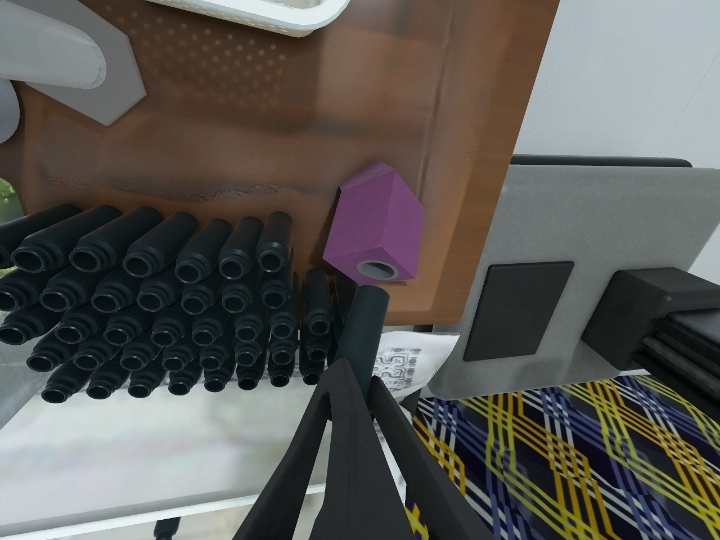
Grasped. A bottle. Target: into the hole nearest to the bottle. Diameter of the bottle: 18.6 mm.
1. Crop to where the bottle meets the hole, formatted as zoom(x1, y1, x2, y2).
zoom(270, 200, 450, 380)
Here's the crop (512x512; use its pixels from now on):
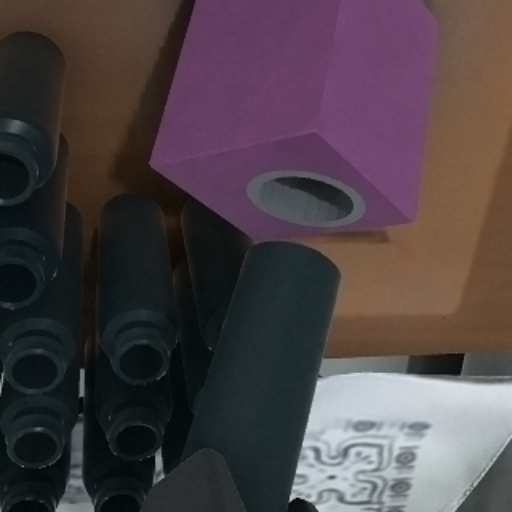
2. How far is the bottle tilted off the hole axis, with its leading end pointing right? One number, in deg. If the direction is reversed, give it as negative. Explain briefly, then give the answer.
Leading end at (293, 265)
30 mm back along its center line: (252, 414)
If it were straight, that would be at (264, 423)
The difference has a component of 13.3 px left
At about 5.83 px/mm, that's 13.3 / 5.83 = 2.3 mm
Its rear end leans asin(2.3 / 30) = 4° that way, so its leading end points right
So: 4
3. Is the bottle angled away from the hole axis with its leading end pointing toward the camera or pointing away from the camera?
away
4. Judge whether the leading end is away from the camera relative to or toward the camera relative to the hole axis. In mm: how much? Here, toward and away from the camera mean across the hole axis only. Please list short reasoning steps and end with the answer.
Leading end at (293, 265), hole at (305, 200)
Gap along the axis ≈ 15.2 mm
Pushed straight in, it lands at (306, 194)
Its miss has a component of 6.0 px toward the camera
Scale that way ≈ 2.21 px/mm
Offset = 6.0 / 2.21 = 2.7 mm
So: 2.7 mm toward
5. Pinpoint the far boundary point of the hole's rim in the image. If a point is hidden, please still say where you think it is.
(301, 220)
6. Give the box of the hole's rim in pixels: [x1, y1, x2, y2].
[257, 176, 353, 221]
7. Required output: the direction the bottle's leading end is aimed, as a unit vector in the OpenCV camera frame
[0.26, -0.80, 0.54]
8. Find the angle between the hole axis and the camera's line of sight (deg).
64
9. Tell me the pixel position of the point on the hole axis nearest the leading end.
(292, 270)
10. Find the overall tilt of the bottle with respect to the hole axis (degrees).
9
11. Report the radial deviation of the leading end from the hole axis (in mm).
2.7
